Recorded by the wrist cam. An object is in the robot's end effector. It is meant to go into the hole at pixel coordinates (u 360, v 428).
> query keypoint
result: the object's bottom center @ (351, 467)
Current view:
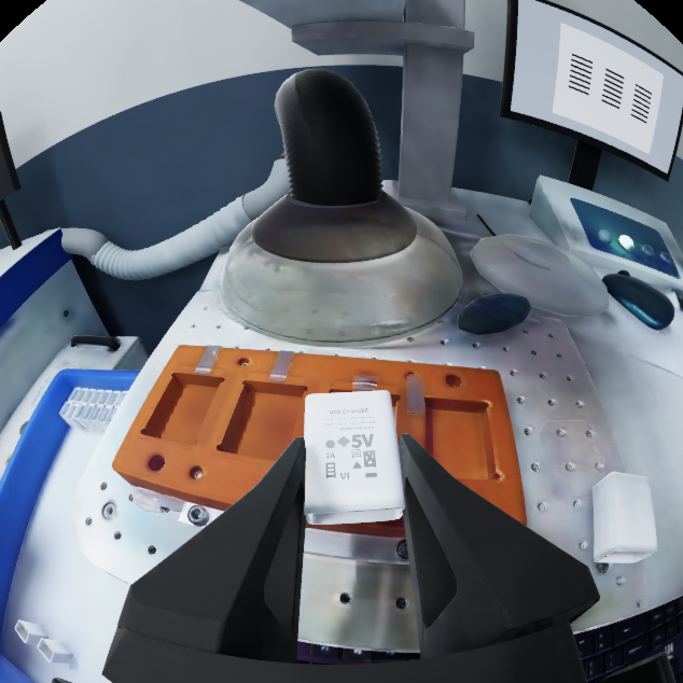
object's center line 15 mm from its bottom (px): (351, 454)
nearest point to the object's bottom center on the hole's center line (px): (361, 410)
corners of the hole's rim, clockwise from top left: (329, 388), (400, 394), (397, 475), (313, 466)
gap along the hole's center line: 15 mm
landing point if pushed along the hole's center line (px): (350, 482)
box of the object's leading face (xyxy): [310, 416, 397, 524]
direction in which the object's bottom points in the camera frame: [0.02, 0.59, 0.81]

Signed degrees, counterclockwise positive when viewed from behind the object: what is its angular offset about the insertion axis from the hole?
+10

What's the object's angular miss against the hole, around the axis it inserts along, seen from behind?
10 degrees counterclockwise

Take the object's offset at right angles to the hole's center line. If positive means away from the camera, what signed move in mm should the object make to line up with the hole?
+29 mm

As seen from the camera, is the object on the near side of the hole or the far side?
near

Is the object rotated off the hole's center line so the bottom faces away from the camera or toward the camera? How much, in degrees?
away, 7°

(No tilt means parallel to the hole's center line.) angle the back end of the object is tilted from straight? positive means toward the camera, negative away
+7°

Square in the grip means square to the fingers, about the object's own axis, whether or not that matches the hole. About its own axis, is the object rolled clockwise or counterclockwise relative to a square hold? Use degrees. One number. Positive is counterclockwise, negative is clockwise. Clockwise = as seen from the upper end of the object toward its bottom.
+2
